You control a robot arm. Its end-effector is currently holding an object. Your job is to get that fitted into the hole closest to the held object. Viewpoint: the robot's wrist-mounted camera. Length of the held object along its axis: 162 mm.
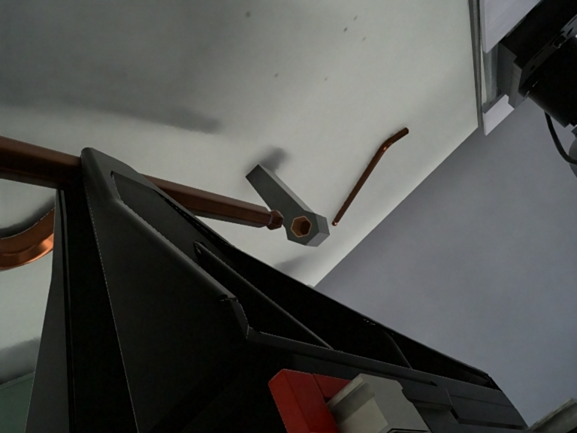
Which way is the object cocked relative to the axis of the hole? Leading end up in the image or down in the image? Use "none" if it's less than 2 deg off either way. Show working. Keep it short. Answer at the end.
Leading end at [278, 221]
50 mm back along its center line: [201, 202]
If it were straight, that would be at [230, 209]
The difference has a component of 7.9 px up in the image
At about 3.07 px/mm, that's 7.9 / 3.07 = 2.6 mm
Its rear end leans asin(2.6 / 50) = 3° that way, so its leading end points down in the image
Answer: Down
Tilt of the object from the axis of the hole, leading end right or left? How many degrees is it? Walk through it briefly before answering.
Leading end at [278, 221]
50 mm back along its center line: [201, 202]
If it were straight, that would be at [230, 209]
The difference has a component of 30.6 px left
At about 2.83 px/mm, that's 30.6 / 2.83 = 10.8 mm
Its rear end leans asin(10.8 / 50) = 12° that way, so its leading end points right
Answer: 12 deg right
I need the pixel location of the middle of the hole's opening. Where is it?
[301, 226]
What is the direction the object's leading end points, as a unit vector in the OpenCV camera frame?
[0.48, 0.13, 0.87]
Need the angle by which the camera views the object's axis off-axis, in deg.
31
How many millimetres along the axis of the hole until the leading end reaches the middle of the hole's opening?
49.7 mm
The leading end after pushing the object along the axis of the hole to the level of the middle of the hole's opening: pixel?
[307, 228]
